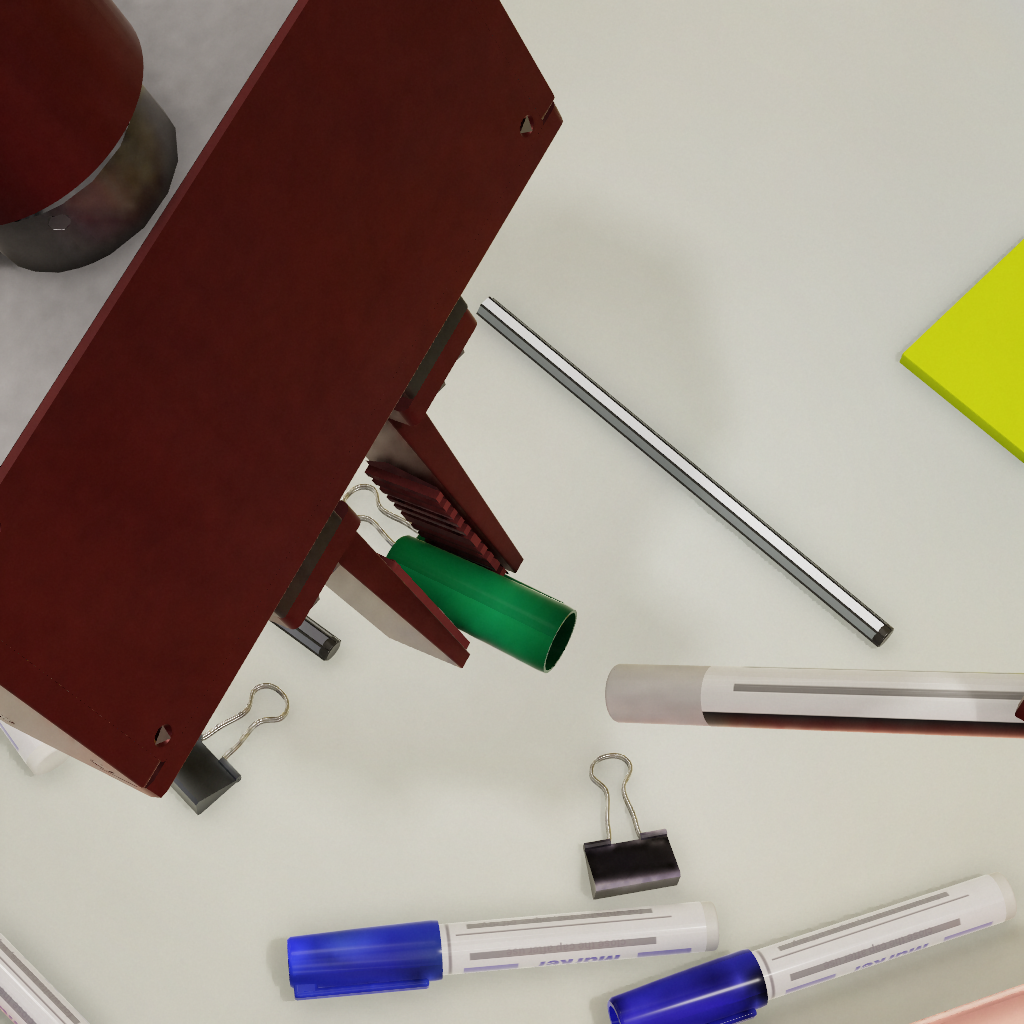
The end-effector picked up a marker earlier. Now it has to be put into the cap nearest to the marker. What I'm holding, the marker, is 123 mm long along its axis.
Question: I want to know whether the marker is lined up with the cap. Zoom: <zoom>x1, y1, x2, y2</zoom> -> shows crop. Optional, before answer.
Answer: <zoom>420, 520, 800, 900</zoom>
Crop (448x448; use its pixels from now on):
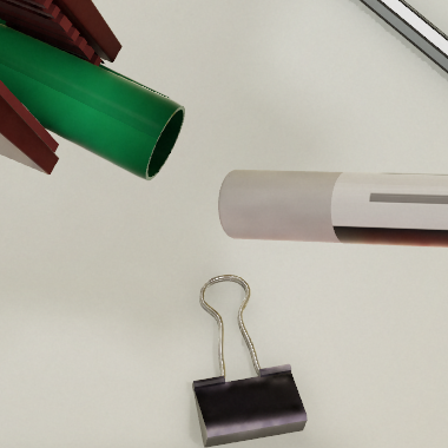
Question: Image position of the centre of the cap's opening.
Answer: (165, 143)
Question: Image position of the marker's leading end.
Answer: (232, 203)
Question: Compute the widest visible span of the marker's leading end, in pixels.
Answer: 70 px
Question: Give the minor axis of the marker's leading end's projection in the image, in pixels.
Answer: 31 px
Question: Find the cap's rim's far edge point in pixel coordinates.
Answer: (172, 147)
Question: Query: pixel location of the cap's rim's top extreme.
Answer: (182, 109)
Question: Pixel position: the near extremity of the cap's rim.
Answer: (158, 139)
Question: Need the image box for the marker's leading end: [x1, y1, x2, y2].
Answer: [216, 169, 247, 238]
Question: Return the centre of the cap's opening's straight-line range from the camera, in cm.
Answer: 53.0 cm
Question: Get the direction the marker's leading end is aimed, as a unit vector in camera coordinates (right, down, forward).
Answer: [-0.87, 0.01, 0.49]
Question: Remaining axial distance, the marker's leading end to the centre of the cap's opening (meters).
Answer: 0.016 m
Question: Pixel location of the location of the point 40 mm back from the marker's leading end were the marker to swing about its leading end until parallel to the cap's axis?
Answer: (420, 295)
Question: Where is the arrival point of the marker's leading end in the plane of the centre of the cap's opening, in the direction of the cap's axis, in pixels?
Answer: (159, 168)
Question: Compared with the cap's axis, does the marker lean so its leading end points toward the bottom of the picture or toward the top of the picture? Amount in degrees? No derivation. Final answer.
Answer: down, 22°
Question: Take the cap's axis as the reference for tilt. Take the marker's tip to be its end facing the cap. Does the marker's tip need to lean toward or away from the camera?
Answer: It needs to lean toward the camera.
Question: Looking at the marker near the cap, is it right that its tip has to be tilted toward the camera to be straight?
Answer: Yes
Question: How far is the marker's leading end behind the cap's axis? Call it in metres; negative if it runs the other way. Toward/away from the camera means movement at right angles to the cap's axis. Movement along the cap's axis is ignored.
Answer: 0.005
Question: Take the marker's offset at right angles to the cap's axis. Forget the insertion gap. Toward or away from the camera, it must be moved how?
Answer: Toward the camera
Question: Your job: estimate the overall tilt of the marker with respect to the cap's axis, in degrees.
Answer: 28°
